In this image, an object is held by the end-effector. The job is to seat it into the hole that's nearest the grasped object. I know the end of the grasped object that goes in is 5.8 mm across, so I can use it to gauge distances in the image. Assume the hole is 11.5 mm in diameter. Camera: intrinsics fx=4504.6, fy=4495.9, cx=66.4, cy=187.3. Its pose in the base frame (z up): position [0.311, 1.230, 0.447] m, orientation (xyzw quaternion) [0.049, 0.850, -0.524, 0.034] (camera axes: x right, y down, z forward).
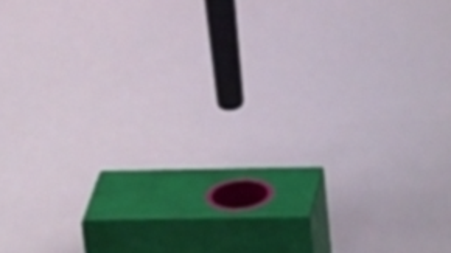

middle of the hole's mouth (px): (239, 194)
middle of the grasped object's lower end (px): (230, 106)
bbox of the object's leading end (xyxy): [217, 100, 244, 113]
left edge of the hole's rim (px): (211, 197)
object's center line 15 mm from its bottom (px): (223, 39)
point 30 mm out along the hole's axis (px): (226, 61)
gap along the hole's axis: 22.4 mm
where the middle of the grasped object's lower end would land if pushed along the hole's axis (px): (241, 206)
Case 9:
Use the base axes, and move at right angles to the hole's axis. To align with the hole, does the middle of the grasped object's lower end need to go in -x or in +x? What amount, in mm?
-x, 0.1 mm
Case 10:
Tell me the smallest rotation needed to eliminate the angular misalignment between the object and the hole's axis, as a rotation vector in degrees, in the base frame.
[1, 0, 0]
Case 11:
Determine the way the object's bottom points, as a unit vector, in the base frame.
[0.00, -0.01, -1.00]
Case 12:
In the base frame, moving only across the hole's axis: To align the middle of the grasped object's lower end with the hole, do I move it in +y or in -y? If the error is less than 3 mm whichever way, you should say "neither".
-y
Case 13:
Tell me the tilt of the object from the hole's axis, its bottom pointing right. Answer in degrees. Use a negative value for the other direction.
0
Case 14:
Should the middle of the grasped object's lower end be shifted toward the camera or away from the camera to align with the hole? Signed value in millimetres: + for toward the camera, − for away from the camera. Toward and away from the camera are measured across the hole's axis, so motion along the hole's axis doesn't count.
-5.3
